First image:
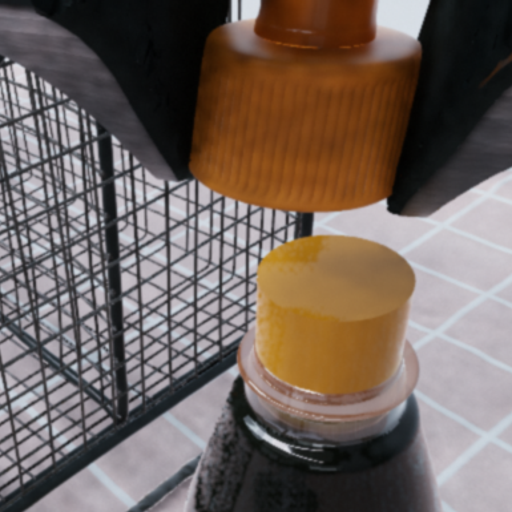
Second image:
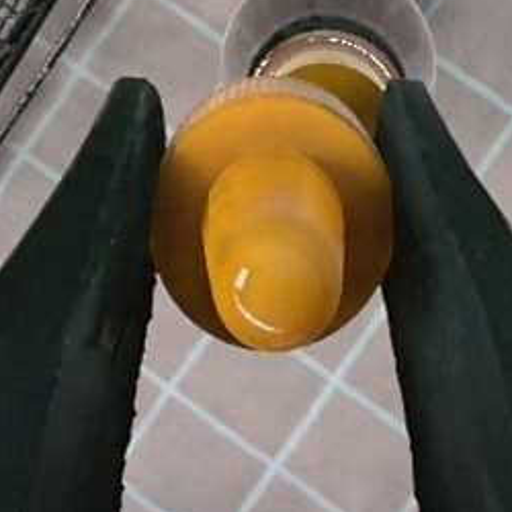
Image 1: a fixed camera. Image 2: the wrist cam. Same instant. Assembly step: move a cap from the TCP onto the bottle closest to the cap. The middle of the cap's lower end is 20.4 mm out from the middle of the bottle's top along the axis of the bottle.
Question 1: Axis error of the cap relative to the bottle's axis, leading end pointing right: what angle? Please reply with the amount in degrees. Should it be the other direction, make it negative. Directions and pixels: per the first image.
-6

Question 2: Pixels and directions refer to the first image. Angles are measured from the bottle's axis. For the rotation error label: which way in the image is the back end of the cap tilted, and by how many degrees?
Right, 6°

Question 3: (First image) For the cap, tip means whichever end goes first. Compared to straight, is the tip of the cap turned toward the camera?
Yes

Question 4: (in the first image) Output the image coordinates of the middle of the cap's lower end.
[290, 170]

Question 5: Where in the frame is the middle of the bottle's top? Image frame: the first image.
[333, 275]

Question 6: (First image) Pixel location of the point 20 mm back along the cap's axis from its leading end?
[312, 36]

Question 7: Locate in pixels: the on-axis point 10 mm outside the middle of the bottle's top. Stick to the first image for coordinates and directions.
[338, 224]

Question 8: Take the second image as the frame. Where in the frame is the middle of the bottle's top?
[325, 137]

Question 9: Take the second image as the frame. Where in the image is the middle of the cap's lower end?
[270, 187]

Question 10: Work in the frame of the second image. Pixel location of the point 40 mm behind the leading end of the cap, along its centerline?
[274, 278]

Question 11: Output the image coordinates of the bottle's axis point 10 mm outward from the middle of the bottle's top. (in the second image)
[324, 154]

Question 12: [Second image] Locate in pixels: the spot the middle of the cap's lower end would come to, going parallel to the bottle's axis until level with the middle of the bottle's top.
[280, 147]

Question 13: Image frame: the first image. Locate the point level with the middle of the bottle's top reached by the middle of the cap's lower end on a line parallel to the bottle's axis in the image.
[285, 277]
